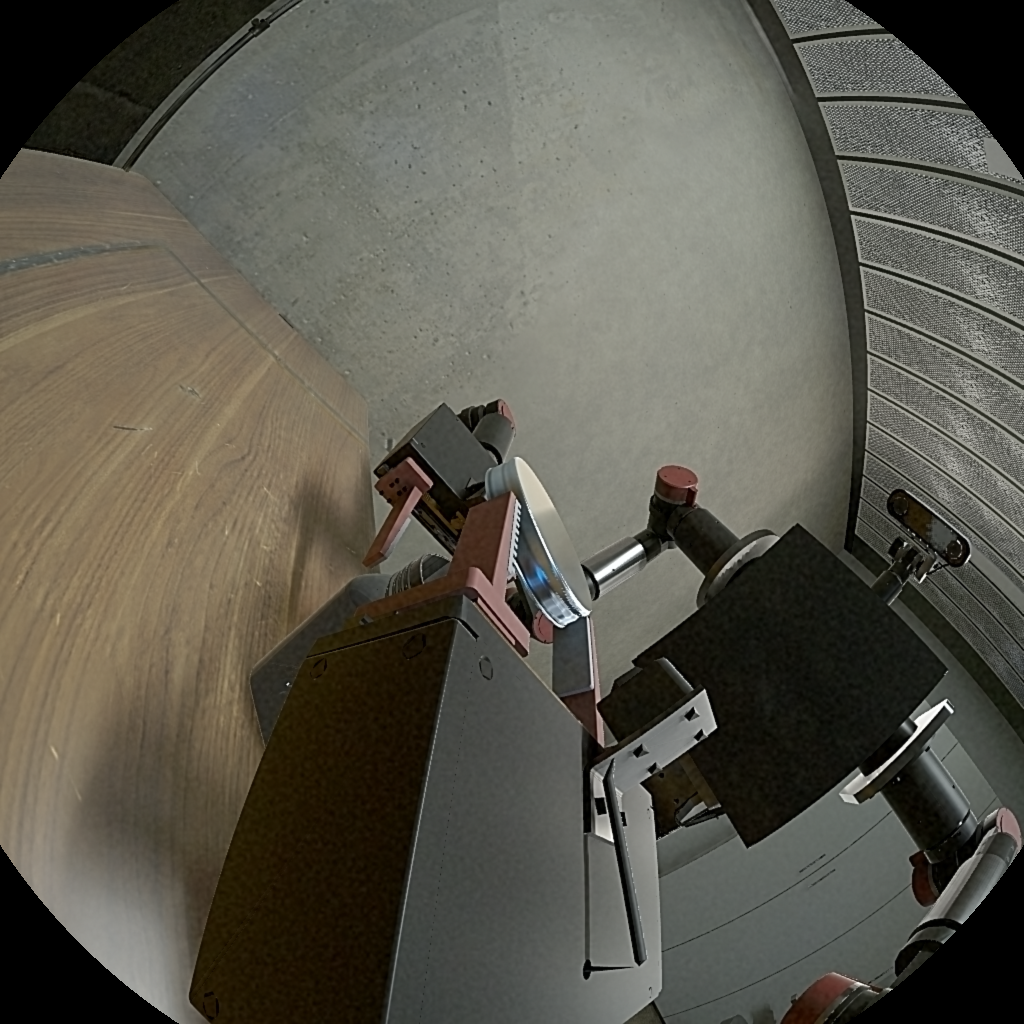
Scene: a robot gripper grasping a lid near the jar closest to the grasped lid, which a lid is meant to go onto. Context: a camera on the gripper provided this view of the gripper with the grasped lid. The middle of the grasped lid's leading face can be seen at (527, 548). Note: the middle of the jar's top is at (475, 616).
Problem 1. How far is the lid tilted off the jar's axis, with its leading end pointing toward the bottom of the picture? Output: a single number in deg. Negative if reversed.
-12
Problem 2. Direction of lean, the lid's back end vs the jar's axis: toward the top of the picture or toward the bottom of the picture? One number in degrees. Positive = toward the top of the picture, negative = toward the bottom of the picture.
-12
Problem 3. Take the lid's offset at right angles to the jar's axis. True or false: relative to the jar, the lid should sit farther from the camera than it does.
False
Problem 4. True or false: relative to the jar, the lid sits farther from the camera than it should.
True
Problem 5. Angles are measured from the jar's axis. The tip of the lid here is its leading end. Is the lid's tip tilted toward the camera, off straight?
No.
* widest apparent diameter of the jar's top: 161 px
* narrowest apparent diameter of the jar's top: 54 px
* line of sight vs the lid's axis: 78°
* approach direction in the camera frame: [-0.78, 0.62, 0.12]
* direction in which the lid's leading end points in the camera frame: [-0.88, 0.43, 0.21]
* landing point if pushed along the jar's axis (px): (467, 594)
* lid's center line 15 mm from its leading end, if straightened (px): (552, 529)
